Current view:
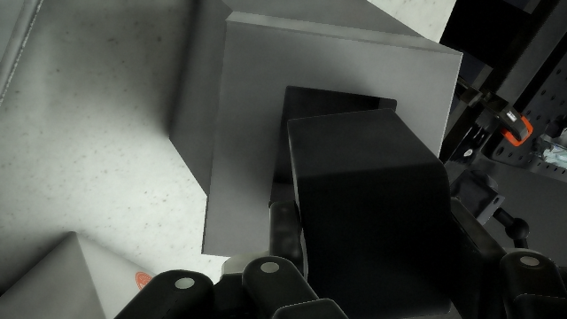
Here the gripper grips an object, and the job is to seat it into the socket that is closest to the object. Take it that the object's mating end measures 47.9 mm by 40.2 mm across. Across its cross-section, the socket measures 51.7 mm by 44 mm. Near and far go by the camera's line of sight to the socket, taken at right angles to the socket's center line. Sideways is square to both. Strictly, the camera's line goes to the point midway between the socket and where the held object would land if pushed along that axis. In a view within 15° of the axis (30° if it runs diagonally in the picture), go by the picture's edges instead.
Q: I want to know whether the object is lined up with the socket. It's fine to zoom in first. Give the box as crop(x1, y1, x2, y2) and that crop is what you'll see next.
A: crop(160, 9, 470, 319)
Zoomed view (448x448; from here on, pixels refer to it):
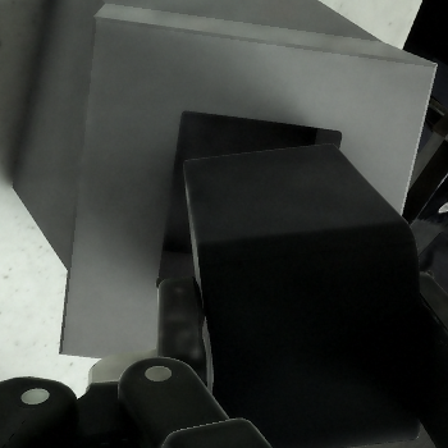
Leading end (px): [262, 228]
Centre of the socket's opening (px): [247, 211]
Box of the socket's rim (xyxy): [156, 109, 343, 305]
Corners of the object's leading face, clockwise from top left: [182, 164], [330, 148], [337, 289], [198, 304]
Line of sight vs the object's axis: 21°
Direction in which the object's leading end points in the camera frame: [-0.03, -0.32, 0.95]
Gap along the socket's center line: 2.2 mm
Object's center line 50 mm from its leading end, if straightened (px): [291, 304]
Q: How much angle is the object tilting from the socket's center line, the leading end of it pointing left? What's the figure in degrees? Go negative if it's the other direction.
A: 0
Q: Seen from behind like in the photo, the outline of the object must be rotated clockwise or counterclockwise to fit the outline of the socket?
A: clockwise
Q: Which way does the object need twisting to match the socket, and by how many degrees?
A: Clockwise, 14°
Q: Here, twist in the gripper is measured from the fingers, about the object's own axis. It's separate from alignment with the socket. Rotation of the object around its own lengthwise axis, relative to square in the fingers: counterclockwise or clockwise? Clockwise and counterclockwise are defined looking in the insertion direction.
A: Counterclockwise
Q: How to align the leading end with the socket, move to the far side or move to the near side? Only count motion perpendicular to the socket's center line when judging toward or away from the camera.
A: Near side
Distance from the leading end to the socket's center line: 6.0 mm
